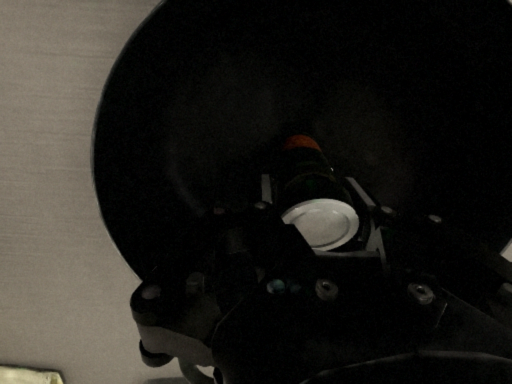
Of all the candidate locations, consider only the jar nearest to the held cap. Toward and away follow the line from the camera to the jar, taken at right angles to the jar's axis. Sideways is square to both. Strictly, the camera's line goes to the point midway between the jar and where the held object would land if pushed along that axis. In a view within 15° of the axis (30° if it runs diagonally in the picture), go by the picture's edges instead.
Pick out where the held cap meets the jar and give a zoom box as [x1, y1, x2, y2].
[220, 130, 390, 300]
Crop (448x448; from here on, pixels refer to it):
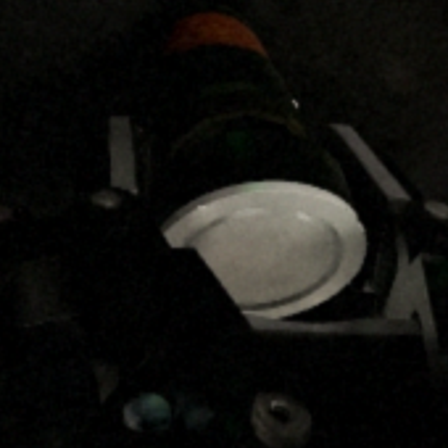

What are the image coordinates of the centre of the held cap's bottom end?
[243, 205]

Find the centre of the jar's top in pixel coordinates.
[239, 181]

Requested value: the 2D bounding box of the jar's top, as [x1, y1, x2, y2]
[160, 109, 317, 247]

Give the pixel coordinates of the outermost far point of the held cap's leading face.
[264, 263]

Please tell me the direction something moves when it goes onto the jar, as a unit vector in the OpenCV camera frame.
[0.02, -0.47, 0.88]

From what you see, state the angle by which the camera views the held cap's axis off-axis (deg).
48

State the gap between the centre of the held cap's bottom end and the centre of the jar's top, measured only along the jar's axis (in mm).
20.7

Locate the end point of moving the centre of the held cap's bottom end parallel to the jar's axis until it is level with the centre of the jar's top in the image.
[228, 157]

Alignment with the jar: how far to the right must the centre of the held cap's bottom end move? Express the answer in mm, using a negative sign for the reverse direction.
0.6

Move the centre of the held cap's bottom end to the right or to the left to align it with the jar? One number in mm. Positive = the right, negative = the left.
0.6

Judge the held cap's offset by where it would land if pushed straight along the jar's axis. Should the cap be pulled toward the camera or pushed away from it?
pushed

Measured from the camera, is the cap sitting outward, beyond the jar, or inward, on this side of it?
Inward

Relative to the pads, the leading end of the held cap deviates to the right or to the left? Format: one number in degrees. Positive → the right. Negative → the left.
-1

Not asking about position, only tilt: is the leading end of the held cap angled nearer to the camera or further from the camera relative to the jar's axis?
Nearer

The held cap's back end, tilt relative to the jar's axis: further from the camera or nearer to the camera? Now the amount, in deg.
15° further
